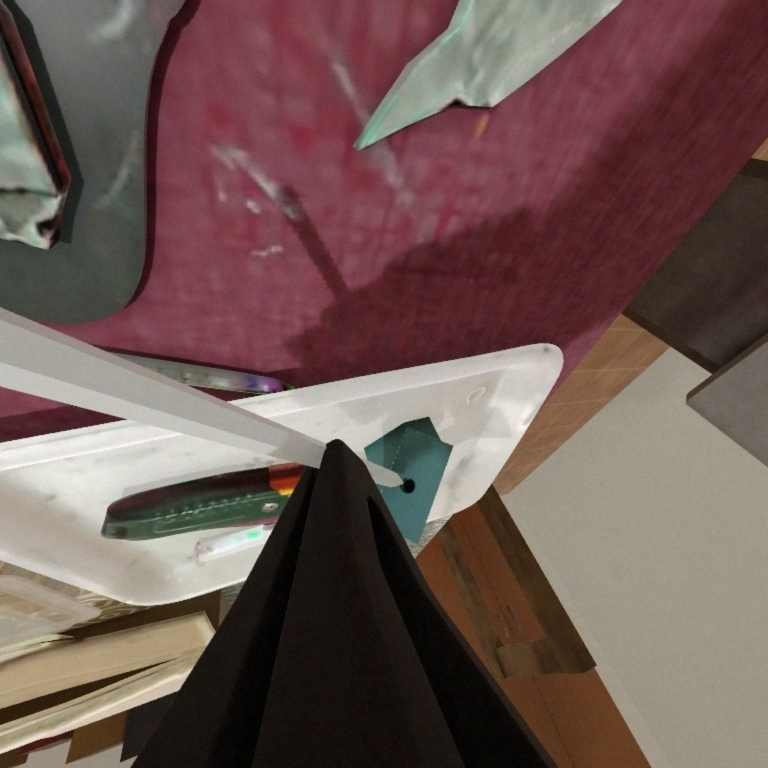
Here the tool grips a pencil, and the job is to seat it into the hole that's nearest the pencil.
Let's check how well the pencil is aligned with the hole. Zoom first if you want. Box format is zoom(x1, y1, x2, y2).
zoom(350, 430, 450, 530)
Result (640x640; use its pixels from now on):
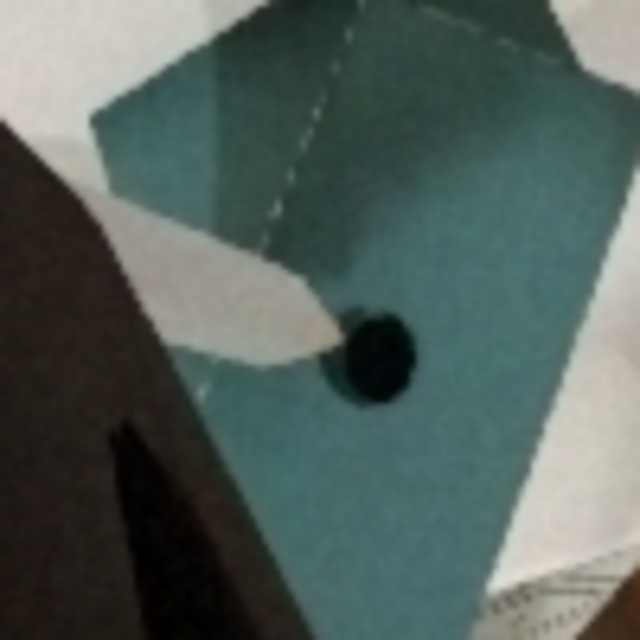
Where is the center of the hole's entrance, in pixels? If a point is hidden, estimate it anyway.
(367, 355)
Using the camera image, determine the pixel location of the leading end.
(333, 336)
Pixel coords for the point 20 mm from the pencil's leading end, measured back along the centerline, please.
(241, 305)
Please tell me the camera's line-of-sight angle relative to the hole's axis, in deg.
4
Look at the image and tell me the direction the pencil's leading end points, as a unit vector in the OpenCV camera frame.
[0.33, 0.38, 0.86]
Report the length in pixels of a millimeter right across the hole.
14.1
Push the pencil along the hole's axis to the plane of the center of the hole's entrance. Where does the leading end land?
(338, 338)
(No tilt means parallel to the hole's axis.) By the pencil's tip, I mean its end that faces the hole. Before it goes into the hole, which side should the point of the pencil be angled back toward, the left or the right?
It should be angled back toward the left.
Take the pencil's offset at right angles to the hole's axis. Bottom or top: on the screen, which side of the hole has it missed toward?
top
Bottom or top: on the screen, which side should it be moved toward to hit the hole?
bottom
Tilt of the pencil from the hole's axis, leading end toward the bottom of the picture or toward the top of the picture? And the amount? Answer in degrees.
4 deg down
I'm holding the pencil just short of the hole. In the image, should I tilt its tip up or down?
Up
